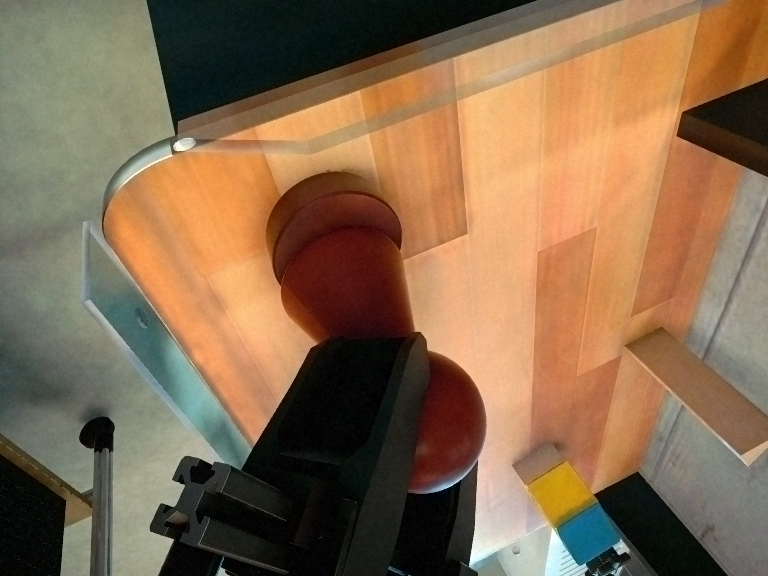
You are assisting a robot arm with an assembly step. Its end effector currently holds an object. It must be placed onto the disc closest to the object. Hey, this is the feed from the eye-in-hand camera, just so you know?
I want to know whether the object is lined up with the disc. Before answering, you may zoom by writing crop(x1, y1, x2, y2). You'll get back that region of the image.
crop(130, 90, 580, 540)
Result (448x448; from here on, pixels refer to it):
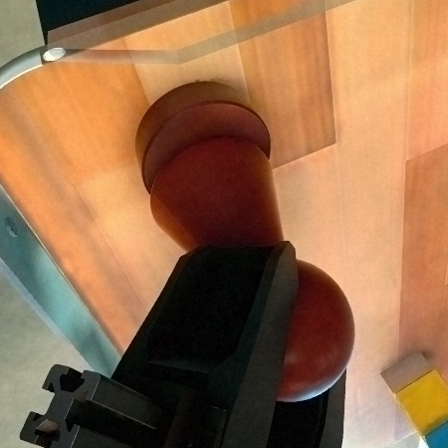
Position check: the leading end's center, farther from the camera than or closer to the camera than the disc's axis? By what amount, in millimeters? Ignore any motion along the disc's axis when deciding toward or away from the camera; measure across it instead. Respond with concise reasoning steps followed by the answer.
Leading end at (212, 190), disc at (210, 163)
Gap along the axis ≈ 0.5 mm
Pushed straight on, it lands at (211, 189)
Its miss has a component of 23.4 px farther from the camera
Scale that way ≈ 2.54 px/mm
Offset = 23.4 / 2.54 = 9.2 mm
Final answer: Farther, 9.2 mm
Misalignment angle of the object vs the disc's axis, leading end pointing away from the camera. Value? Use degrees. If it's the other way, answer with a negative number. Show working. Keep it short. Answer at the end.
If it were straight, the object would be seen about 42° from end-on
It's seen about 41° from end-on
Its back end leans 42 - 41 = 1° closer to the camera, so its leading end points farther from the camera
Final answer: 1
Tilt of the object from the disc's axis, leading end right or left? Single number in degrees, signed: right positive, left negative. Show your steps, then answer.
Leading end at (212, 190)
50 mm back along its center line: (278, 313)
If it were straight, that would be at (279, 313)
The difference has a component of 0.7 px left
At about 4.24 px/mm, that's 0.7 / 4.24 = 0.2 mm
Its back end leans asin(0.2 / 50) = 0° that way
Final answer: 0
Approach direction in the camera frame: [-0.37, -0.59, 0.71]
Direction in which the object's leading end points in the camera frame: [-0.37, -0.59, 0.72]
